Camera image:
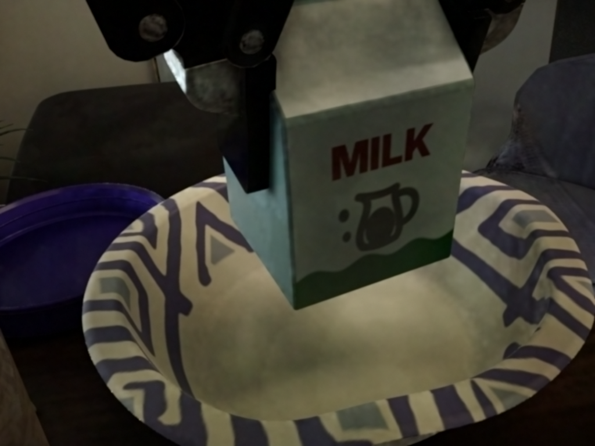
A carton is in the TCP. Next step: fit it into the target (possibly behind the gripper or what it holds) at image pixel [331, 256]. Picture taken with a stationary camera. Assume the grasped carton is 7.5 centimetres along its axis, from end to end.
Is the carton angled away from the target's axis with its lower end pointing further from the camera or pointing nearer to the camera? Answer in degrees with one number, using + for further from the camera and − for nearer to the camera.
3

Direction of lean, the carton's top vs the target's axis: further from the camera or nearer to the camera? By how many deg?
nearer, 3°

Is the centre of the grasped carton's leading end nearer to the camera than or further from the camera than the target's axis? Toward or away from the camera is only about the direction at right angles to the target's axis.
further

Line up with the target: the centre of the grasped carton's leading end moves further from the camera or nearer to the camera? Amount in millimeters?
nearer, 2 mm

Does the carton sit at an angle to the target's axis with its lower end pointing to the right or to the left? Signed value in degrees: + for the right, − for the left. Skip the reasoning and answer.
-3

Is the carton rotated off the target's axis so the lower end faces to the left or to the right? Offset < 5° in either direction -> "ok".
ok

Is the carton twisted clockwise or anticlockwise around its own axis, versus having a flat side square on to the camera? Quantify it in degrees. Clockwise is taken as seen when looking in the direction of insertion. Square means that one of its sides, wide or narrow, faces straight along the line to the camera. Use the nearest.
anticlockwise, 28°

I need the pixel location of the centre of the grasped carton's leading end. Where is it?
(335, 239)

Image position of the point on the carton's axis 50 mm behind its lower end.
(334, 85)

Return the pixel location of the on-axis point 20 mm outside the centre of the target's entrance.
(328, 199)

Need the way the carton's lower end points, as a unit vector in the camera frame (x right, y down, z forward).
[0.04, 0.82, 0.57]

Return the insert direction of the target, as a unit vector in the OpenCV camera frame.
[0.08, 0.85, 0.51]

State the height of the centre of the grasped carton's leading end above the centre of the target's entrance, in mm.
5 mm

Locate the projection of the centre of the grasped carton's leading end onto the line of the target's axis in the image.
(331, 243)

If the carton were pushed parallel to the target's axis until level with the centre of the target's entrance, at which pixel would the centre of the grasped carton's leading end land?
(335, 252)
